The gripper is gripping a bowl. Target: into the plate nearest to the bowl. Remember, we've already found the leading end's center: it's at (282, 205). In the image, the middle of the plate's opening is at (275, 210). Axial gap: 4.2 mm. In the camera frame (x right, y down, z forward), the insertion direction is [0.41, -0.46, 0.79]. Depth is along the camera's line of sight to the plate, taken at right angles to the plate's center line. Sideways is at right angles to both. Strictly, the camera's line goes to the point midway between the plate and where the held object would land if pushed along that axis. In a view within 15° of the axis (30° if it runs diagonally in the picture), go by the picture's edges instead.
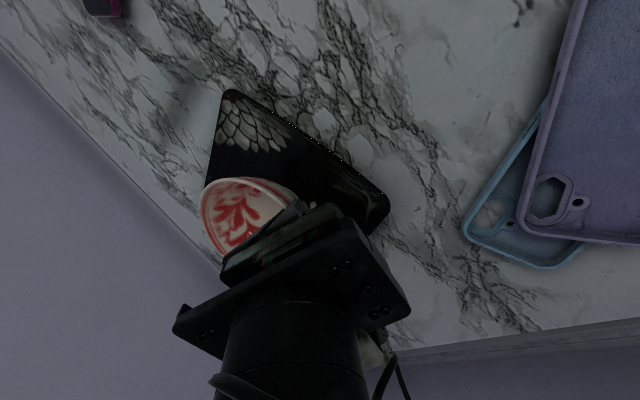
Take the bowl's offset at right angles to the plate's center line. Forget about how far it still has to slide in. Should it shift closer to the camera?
No
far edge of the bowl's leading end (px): (271, 215)
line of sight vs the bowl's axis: 46°
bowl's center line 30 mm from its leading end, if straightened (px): (266, 220)
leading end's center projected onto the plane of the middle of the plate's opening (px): (284, 203)
